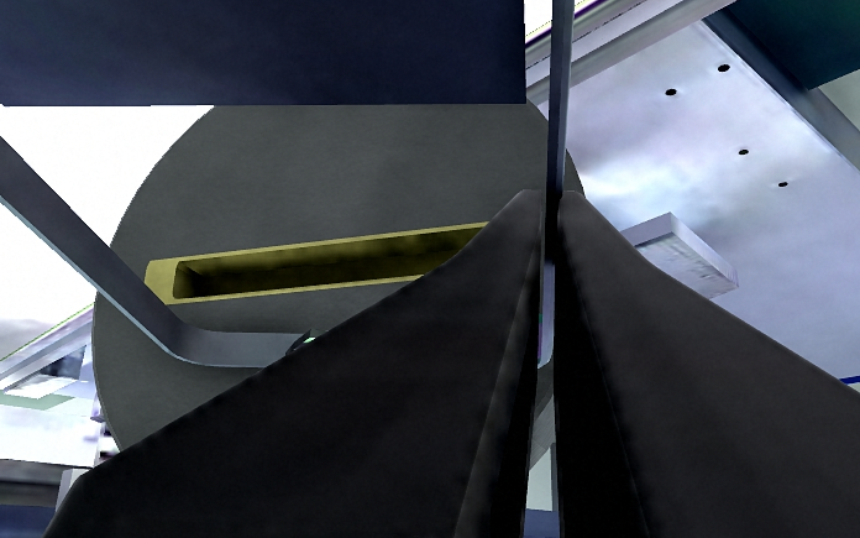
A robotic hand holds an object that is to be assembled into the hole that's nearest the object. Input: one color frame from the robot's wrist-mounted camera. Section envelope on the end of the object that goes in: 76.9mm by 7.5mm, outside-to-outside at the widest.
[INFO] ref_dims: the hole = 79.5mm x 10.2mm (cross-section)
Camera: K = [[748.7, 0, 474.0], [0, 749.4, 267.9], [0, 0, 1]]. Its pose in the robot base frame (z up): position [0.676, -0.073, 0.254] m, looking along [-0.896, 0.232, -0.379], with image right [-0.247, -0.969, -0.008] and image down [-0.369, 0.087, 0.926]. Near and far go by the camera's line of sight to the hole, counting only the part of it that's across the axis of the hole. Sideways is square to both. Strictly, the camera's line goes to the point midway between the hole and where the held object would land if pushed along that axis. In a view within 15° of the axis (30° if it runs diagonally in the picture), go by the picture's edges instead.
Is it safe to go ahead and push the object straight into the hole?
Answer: Not yet. Swing the object's rear end 10.7 degrees toward the bottom of the picture and 4.5 degrees further from the camera, pivoting on its leading end. Roll it 2.2 degrees anticlockwise, as seen from its rear end. Move the object 10 mm toward the top of the picture and 28 mm further from the camera. Then guide it straight in.

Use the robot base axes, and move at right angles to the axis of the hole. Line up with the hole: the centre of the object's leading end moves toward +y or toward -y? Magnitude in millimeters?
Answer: +y, 16 mm

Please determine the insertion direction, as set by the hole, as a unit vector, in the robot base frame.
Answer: [-1.00, 0.00, 0.00]

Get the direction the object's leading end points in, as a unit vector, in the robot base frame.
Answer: [-0.98, 0.18, 0.10]

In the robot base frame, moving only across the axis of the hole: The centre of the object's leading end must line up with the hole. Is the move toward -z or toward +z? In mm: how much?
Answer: -z, 25 mm
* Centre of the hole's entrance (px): [323, 264]
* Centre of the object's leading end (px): [364, 354]
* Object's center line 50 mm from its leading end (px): [295, 230]
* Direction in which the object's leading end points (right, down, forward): [0.07, 0.46, 0.88]
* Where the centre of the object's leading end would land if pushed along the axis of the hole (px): [380, 366]
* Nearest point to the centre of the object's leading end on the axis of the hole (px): [305, 248]
